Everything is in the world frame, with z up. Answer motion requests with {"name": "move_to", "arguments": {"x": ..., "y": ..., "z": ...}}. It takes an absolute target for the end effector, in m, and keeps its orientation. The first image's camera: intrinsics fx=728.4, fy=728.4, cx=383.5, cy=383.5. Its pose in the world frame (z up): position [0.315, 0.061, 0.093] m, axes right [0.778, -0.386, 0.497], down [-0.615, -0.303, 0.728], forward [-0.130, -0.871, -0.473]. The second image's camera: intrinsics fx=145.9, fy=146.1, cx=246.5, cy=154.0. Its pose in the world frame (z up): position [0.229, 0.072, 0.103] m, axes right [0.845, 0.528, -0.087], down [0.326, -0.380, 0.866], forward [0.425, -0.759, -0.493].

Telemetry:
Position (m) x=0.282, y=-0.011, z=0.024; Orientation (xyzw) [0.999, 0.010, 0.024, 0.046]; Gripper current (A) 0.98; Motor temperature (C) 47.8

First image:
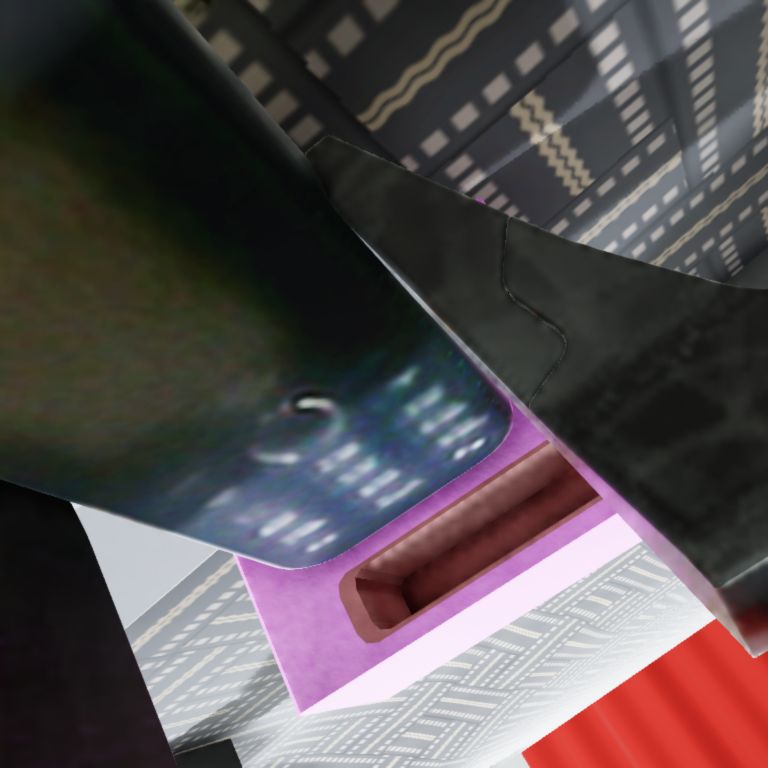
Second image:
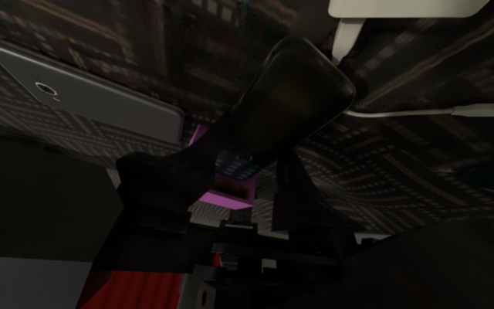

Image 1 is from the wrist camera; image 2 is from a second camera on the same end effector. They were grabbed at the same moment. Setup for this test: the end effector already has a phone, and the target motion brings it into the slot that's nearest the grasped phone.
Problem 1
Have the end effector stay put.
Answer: {"name": "move_to", "arguments": {"x": 0.282, "y": -0.011, "z": 0.024}}
